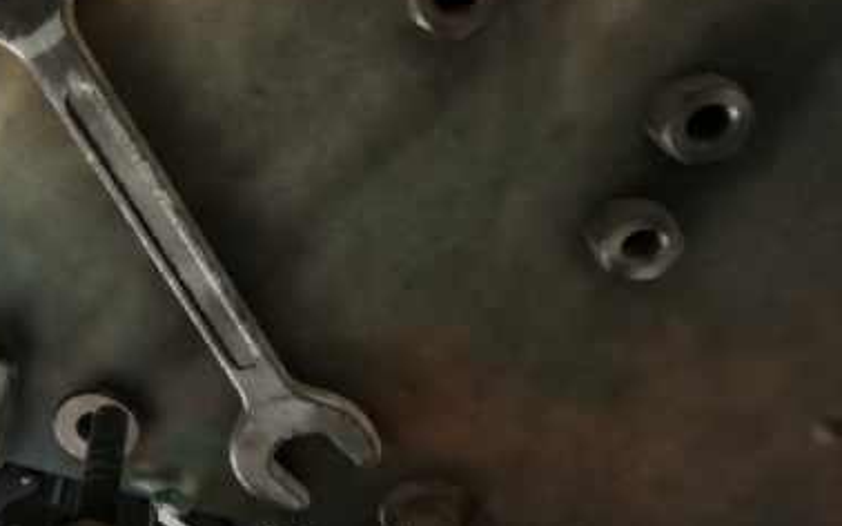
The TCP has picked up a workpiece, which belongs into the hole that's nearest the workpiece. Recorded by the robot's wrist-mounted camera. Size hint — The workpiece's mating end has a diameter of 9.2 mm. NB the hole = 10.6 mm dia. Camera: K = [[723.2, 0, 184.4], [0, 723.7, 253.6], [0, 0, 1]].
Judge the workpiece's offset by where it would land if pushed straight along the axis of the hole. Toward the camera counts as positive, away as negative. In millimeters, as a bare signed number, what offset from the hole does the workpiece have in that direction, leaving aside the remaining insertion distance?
7.7
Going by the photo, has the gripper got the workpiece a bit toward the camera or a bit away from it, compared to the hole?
A bit toward the camera, 7.7 mm.
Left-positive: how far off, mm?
-2.6 mm
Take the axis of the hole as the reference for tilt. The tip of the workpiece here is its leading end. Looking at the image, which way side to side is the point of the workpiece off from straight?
Left
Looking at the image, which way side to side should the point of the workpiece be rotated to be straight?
Right
